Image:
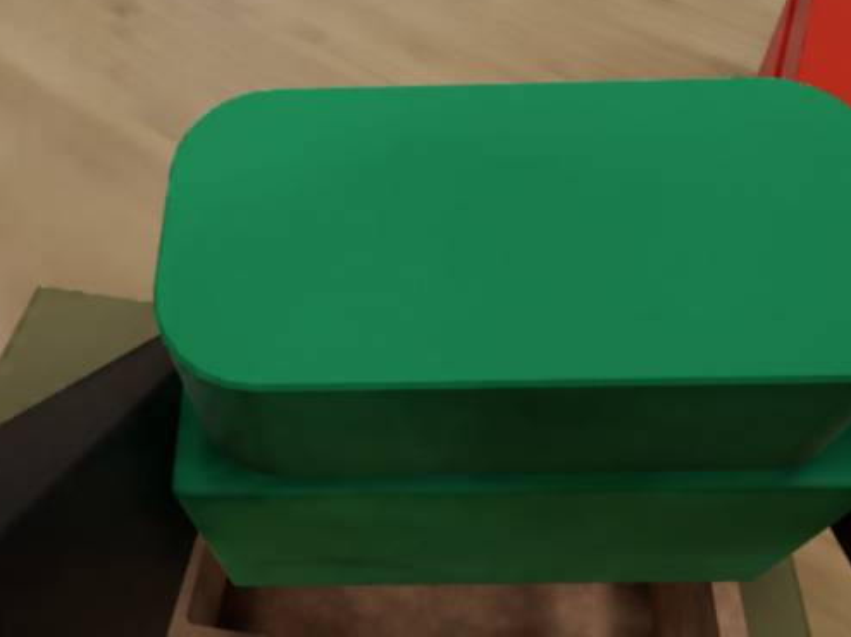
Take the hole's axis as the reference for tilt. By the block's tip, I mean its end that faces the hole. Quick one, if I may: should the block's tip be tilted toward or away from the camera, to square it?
Toward
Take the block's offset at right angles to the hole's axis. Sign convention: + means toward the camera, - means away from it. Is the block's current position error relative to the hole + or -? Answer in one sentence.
The error is -.
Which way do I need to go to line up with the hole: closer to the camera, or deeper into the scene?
Closer to the camera.
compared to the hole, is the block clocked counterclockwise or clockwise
counterclockwise
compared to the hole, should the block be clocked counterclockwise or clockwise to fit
clockwise
